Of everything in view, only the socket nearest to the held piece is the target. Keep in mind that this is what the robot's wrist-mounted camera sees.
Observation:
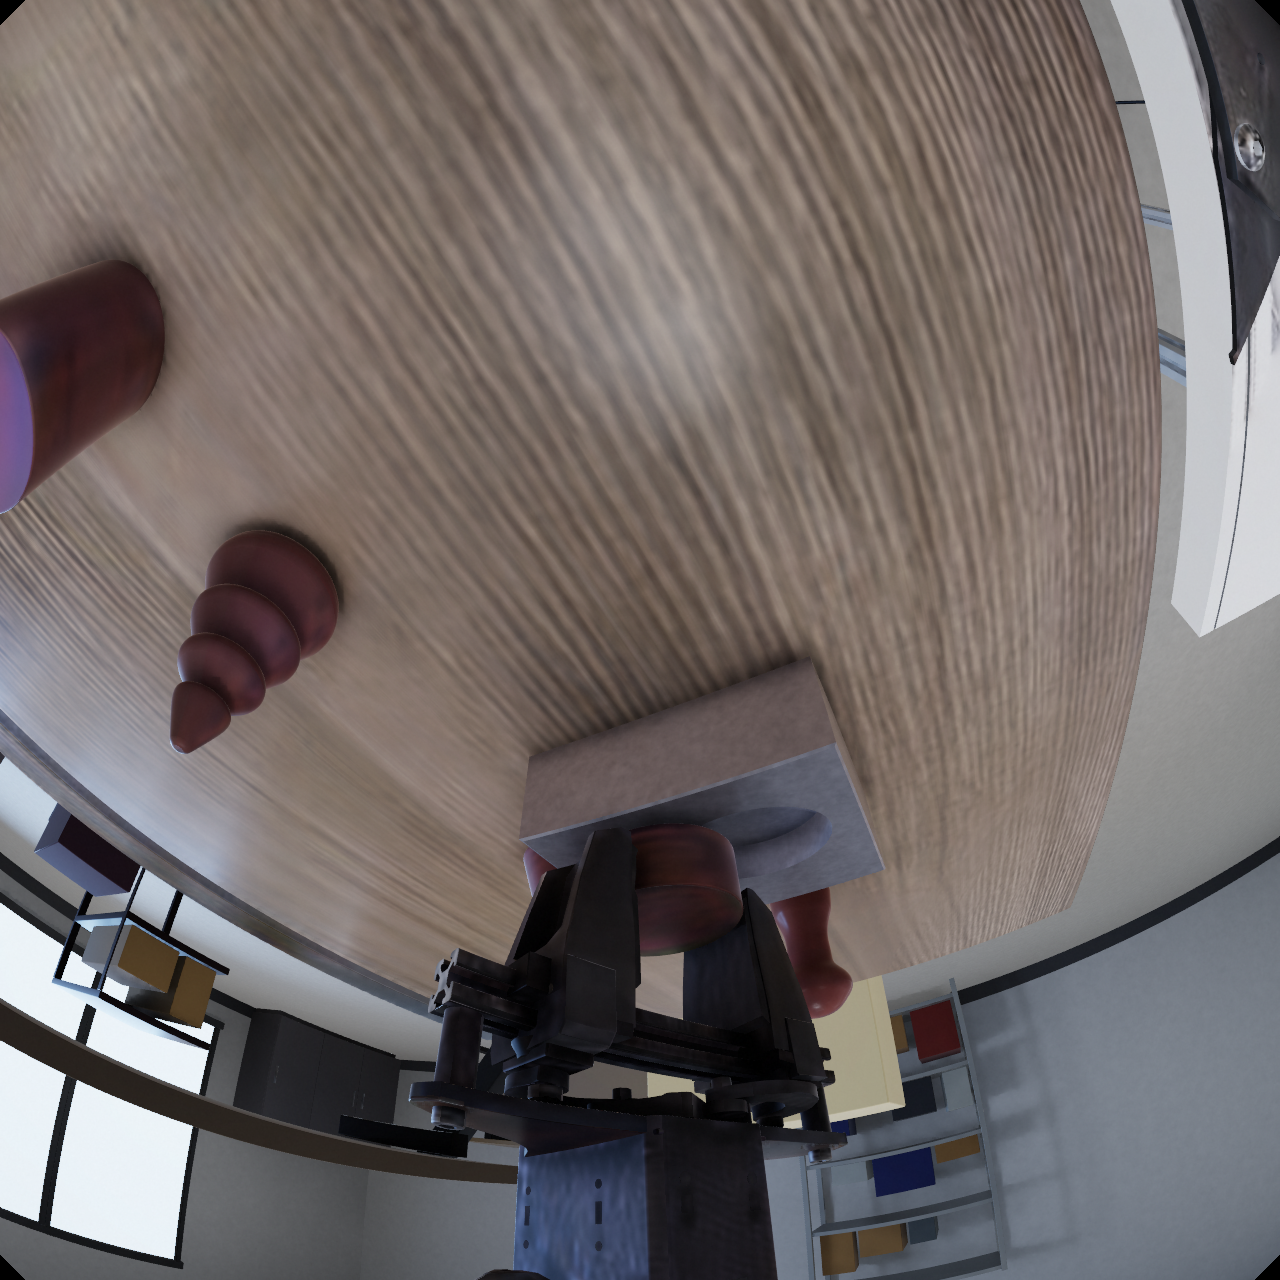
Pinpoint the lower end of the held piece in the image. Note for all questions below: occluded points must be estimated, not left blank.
(656, 865)
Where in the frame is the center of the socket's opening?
(751, 846)
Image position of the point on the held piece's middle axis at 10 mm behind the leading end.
(657, 897)
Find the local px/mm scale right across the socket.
3.8
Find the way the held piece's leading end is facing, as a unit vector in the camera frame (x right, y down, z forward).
[-0.02, -0.55, 0.84]
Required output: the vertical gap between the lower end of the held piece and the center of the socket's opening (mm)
3.8 mm
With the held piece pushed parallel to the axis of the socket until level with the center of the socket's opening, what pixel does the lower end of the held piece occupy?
(655, 852)
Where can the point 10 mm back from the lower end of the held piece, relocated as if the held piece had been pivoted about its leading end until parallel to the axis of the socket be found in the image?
(657, 899)
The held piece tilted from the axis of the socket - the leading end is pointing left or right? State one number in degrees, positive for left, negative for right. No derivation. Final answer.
1.3
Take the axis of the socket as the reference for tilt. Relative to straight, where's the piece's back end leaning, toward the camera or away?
It's leaning toward the camera.
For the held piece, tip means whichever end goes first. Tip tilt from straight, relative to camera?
7.8° away from the camera.
